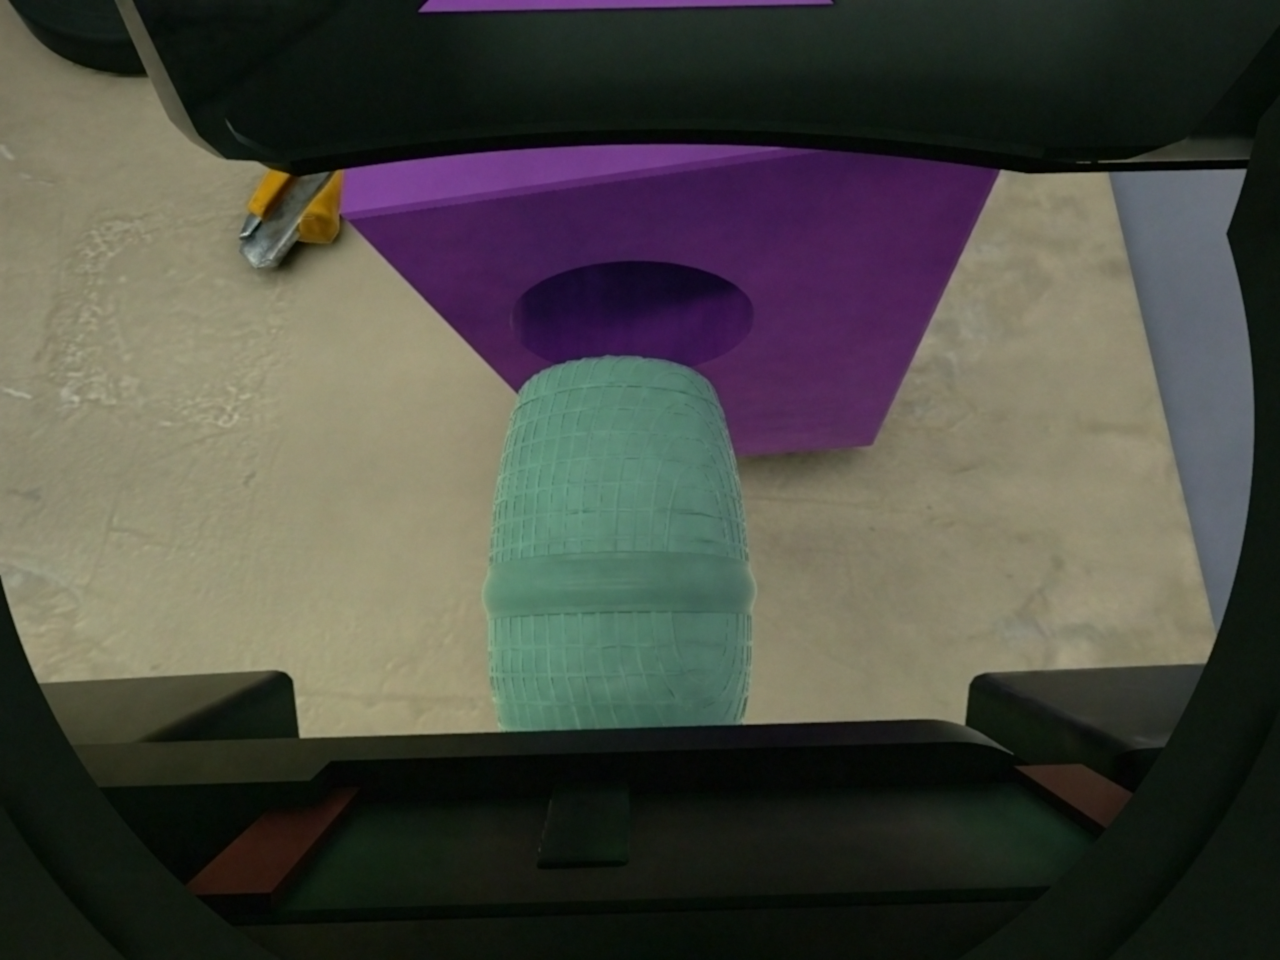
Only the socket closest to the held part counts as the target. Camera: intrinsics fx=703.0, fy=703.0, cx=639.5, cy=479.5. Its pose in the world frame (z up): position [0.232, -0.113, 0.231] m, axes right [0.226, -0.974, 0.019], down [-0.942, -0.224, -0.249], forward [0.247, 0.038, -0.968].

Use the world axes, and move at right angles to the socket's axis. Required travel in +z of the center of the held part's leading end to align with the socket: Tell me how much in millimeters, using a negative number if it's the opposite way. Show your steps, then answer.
Move right ≈ 3.1 mm, along [0.25, -0.97, 0.01]
Move away from the camera ≈ 6.3 mm, along [0.00, -0.01, -1.00]
z: 3.1 × 0.01 + 6.3 × -1.0 = -6.3 mm
=> -6.3
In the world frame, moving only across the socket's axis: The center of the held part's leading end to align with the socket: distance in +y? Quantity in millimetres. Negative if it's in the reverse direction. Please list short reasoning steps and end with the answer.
Move right ≈ 3.1 mm, along [0.25, -0.97, 0.01]
Move away from the camera ≈ 6.3 mm, along [0.00, -0.01, -1.00]
y: 3.1 × -0.97 + 6.3 × -0.01 = -3.1 mm
=> -3.1
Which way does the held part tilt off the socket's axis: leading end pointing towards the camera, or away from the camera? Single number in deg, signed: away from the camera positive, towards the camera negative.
-1
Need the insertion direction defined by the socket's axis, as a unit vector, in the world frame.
[0.97, 0.25, 0.00]
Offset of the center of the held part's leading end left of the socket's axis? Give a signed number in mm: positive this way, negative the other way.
3.1
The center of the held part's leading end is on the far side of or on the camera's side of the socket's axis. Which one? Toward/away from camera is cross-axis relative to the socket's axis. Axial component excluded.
Camera's side
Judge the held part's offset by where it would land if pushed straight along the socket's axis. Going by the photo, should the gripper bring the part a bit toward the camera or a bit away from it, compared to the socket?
A bit away from the camera, 6.3 mm.
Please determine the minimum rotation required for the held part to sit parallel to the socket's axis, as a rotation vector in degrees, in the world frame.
[0, 1, 0]
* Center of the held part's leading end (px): (617, 386)
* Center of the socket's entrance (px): (632, 327)
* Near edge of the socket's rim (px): (632, 260)
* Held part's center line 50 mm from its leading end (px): (620, 667)
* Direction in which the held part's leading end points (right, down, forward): [-0.02, -0.97, 0.24]
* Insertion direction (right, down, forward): [-0.02, -0.97, 0.25]
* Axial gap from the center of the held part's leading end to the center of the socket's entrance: 14.9 mm
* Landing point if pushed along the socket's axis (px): (616, 312)
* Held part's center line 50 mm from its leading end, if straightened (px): (622, 667)
